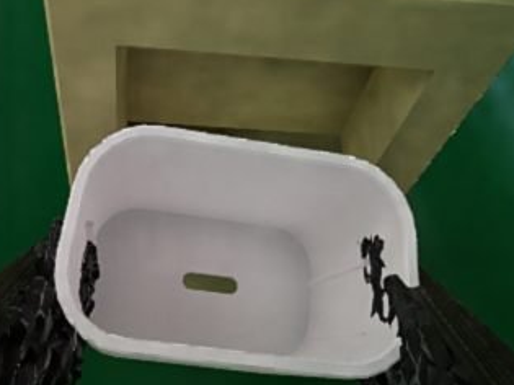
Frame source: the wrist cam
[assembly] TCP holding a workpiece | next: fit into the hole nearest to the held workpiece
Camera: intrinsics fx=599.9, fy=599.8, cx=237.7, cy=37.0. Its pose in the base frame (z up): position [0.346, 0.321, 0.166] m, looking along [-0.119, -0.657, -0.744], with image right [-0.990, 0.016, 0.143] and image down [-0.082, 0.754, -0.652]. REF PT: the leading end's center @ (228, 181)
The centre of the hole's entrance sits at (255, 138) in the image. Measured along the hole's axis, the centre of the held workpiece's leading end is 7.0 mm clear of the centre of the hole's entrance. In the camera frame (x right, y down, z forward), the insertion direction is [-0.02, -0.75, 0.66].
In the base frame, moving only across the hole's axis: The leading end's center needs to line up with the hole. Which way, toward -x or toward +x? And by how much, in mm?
4.3 mm -x
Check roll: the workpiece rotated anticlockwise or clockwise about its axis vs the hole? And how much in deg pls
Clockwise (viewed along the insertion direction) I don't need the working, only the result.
3 degrees clockwise
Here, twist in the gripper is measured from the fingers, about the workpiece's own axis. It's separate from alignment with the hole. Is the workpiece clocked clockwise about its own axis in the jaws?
yes
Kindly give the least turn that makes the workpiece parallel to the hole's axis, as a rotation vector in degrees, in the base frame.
[12, 0, 5]
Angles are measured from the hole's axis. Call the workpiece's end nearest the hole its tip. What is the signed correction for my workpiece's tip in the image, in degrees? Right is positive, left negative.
-7°
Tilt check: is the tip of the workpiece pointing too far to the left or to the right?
right
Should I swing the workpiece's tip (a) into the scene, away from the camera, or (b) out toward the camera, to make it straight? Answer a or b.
a
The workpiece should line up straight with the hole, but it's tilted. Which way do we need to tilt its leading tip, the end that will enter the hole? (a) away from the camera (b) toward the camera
a
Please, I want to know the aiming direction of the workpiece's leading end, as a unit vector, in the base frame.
[-0.08, -0.97, 0.21]
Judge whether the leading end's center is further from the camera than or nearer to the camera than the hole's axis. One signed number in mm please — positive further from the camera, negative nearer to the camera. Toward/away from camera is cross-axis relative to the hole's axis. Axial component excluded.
1.6
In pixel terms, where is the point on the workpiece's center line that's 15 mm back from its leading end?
(218, 278)
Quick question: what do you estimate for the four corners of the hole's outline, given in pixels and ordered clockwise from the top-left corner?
(115, 44), (435, 70), (351, 203), (117, 191)
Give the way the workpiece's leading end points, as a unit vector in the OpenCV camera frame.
[0.10, -0.87, 0.49]
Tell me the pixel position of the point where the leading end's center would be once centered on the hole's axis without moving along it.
(256, 176)
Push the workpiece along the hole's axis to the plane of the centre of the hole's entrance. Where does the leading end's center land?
(228, 144)
